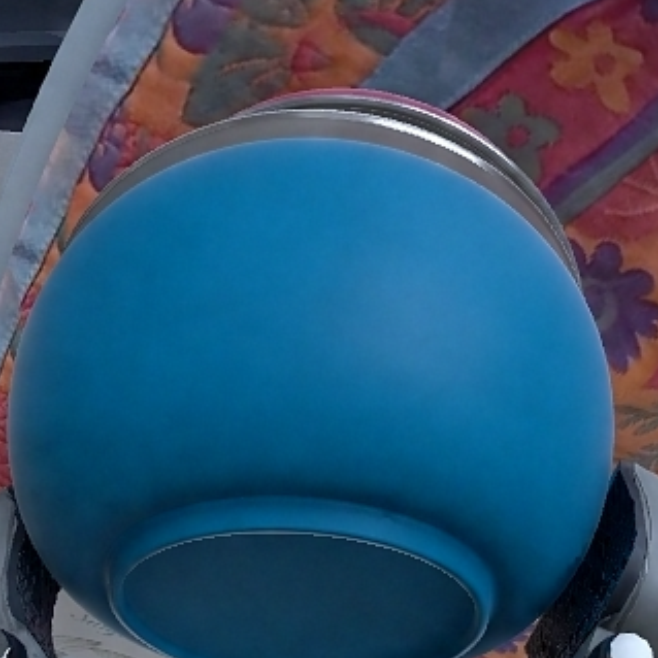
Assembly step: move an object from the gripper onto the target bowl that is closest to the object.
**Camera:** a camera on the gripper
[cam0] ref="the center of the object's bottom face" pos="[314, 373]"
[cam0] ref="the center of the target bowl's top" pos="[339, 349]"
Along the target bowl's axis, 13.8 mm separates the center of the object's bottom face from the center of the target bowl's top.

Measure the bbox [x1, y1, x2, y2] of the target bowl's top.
[103, 94, 585, 525]
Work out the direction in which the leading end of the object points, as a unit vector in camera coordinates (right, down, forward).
[0.09, -0.78, 0.62]
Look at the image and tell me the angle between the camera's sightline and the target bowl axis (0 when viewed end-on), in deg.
29°
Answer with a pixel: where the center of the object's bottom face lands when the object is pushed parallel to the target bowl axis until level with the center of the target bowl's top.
[319, 344]
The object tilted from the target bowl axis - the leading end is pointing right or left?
Left
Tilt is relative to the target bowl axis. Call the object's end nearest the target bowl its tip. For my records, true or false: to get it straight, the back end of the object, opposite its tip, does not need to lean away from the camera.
True
